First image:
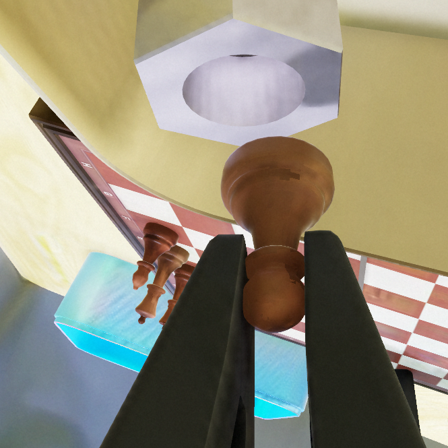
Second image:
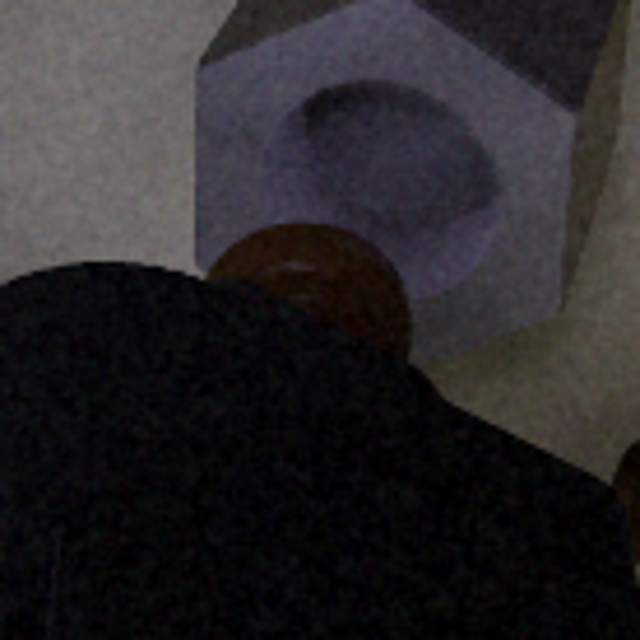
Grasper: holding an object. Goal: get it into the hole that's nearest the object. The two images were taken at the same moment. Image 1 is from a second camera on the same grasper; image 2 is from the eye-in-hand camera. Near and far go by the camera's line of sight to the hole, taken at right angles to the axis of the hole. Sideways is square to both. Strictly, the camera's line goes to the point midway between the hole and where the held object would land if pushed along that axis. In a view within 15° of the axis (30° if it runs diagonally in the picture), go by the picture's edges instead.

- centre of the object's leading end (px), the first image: (277, 174)
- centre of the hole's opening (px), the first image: (244, 93)
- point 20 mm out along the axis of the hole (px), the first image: (248, 239)
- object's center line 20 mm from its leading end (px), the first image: (277, 324)
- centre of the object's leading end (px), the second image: (303, 309)
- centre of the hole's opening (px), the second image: (380, 193)
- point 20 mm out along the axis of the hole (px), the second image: (313, 336)
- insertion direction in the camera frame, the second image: [0.18, -0.48, 0.86]
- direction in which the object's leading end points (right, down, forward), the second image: [-0.05, -0.58, 0.81]
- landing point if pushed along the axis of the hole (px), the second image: (342, 229)
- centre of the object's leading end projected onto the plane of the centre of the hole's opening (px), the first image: (273, 94)
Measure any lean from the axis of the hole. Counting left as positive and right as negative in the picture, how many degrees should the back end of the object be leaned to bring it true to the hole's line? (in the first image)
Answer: -3°
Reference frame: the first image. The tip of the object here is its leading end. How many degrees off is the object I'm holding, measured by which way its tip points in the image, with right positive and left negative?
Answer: 3°
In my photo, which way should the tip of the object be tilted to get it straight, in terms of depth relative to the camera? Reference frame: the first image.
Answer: Toward the camera
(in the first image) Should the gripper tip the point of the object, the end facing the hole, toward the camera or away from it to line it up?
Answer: Toward the camera
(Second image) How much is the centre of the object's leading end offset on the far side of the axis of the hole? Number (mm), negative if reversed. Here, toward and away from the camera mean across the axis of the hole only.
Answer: 3.5
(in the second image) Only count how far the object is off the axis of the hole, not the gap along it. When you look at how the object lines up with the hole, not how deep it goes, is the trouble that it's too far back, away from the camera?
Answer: Yes
